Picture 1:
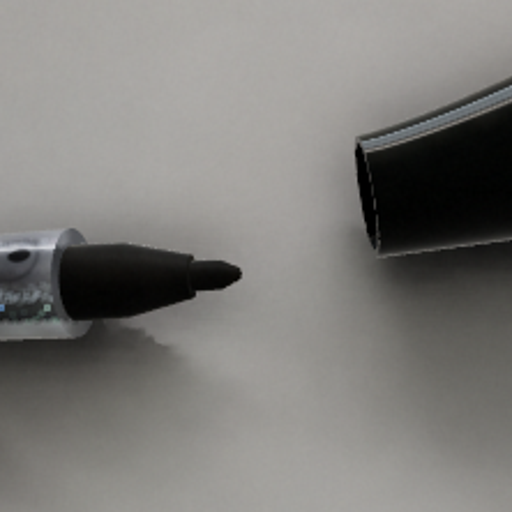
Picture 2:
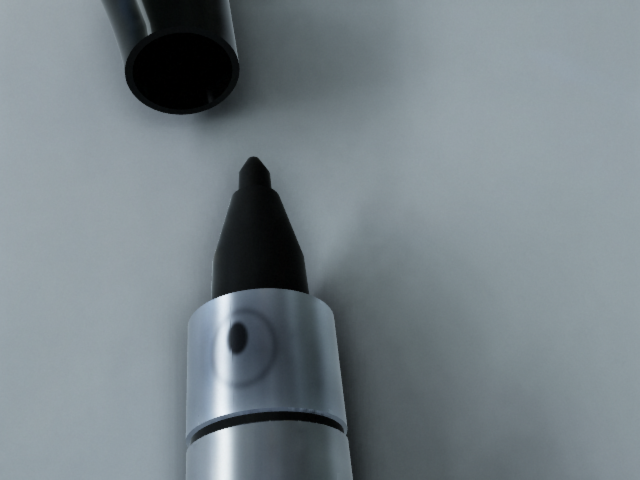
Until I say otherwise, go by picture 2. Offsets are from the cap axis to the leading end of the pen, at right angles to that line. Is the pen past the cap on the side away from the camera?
Yes
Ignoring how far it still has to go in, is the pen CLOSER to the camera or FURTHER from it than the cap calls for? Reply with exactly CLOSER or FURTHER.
FURTHER
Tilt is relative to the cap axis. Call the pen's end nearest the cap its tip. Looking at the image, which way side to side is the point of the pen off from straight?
Right
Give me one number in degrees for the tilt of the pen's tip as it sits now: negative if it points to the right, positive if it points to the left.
-7°
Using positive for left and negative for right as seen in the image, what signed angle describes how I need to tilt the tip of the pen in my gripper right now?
7°
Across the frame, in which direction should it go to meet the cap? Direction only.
left
